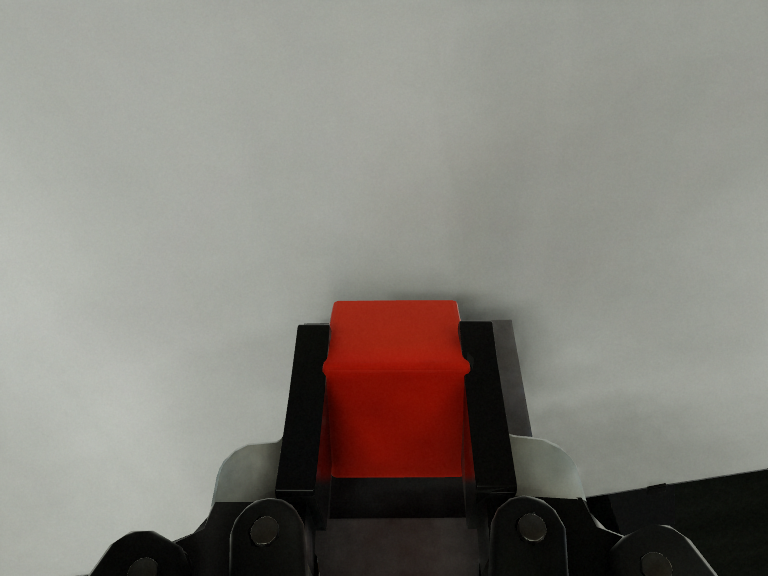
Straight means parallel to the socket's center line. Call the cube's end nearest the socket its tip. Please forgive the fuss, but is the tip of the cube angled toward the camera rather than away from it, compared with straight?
Yes

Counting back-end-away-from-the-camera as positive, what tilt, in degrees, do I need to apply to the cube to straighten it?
-23 degrees

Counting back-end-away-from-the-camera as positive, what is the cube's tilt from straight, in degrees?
23 degrees

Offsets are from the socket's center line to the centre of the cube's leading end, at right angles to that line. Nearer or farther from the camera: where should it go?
farther

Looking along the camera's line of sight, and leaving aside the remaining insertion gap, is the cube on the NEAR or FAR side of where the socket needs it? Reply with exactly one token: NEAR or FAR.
NEAR

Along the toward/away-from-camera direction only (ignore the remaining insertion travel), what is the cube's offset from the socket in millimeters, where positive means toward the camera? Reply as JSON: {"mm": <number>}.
{"mm": 0.7}
